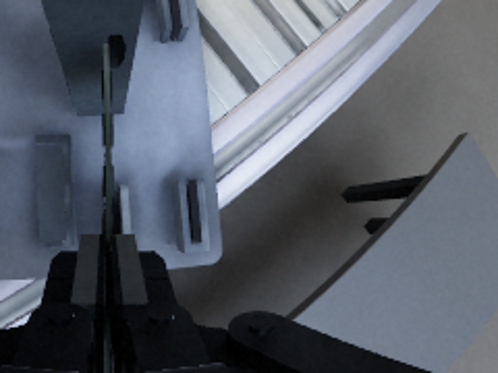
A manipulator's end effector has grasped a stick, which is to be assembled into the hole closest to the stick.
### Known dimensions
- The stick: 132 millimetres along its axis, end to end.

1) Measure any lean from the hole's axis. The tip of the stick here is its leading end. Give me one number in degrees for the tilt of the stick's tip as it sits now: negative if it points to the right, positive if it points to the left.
-3°
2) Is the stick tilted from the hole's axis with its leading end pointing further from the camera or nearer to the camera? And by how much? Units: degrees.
Nearer, 2°
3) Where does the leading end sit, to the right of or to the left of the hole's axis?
Left
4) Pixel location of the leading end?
(105, 57)
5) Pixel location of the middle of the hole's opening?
(115, 52)
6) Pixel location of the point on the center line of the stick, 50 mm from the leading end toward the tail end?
(106, 221)
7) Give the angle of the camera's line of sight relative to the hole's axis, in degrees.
72°
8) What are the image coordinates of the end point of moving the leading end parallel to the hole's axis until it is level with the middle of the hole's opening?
(105, 52)
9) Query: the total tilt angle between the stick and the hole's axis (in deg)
4°
